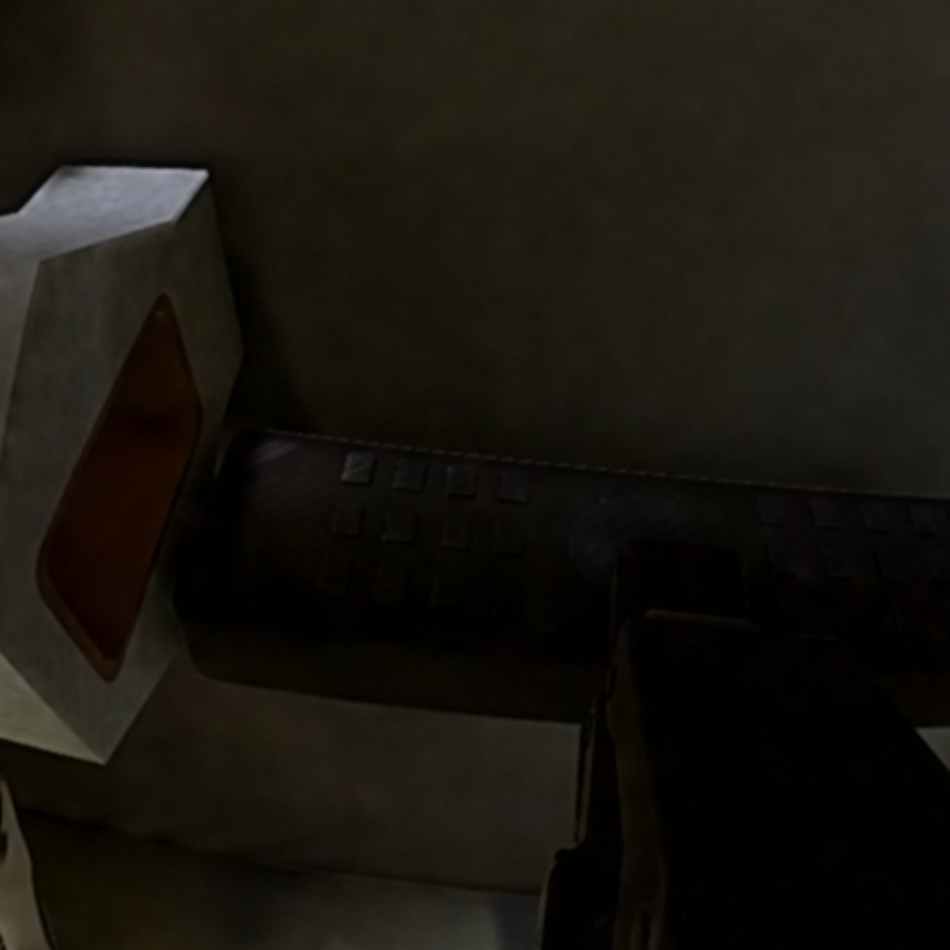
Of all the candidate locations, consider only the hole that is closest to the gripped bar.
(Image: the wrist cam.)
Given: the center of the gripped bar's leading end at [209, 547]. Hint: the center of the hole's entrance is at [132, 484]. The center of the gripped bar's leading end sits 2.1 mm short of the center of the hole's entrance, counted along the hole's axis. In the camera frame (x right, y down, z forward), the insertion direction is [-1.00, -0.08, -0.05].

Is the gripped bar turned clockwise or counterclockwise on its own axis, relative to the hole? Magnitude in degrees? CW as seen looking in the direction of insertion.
8.5° clockwise

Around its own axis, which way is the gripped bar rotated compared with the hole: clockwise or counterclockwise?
Clockwise

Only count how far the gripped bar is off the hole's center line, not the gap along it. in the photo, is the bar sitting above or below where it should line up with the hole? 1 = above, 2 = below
2

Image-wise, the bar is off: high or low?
Low

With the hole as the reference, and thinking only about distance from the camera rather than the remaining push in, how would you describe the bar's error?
Further from the camera than the target

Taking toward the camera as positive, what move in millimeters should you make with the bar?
33.5 mm

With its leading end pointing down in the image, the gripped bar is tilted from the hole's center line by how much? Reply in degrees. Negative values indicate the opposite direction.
-1.1

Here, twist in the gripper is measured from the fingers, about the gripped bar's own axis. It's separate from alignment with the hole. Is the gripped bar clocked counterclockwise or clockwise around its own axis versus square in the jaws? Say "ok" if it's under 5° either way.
Counterclockwise

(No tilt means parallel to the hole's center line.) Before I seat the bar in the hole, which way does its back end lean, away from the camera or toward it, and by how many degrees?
Away from the camera, by 3.8 degrees.

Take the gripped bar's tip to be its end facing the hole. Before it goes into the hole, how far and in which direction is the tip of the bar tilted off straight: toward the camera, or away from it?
3.8° toward the camera

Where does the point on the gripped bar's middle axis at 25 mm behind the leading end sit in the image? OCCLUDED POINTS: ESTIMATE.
[336, 565]

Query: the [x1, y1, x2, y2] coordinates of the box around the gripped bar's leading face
[164, 423, 244, 677]

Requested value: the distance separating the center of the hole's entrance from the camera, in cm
14.7 cm

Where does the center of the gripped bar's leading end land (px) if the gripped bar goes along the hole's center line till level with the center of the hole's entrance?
[199, 545]
